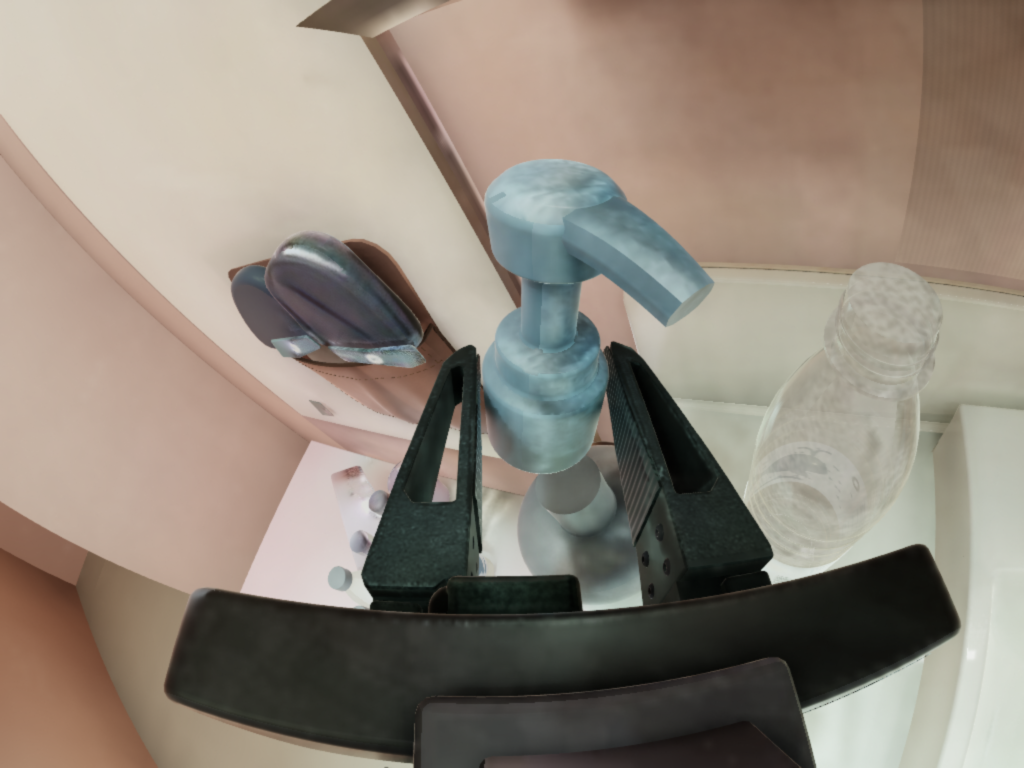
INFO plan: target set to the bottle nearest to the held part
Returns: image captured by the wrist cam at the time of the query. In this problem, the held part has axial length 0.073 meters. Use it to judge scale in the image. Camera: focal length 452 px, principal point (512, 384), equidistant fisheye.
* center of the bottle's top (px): (567, 482)
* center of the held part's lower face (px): (541, 427)
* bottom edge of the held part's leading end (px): (543, 475)
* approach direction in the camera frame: [0.38, 0.55, 0.74]
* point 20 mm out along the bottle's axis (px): (549, 458)
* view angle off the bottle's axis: 27.8°
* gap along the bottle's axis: 39 mm
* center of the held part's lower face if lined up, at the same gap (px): (529, 429)
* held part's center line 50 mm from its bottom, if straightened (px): (456, 302)
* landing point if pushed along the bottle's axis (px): (577, 480)
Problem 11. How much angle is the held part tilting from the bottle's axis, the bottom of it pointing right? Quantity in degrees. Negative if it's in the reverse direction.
-21.6
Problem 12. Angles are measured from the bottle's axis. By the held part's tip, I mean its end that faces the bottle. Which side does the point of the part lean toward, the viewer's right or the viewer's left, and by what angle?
The viewer's left, 21.6°
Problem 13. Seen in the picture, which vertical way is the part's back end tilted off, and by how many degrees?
Up, 2.6°
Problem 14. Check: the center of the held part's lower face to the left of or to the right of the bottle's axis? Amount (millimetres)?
right, 4 mm
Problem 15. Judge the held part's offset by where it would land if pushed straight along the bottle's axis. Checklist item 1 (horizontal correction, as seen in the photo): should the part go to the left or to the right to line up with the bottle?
Left
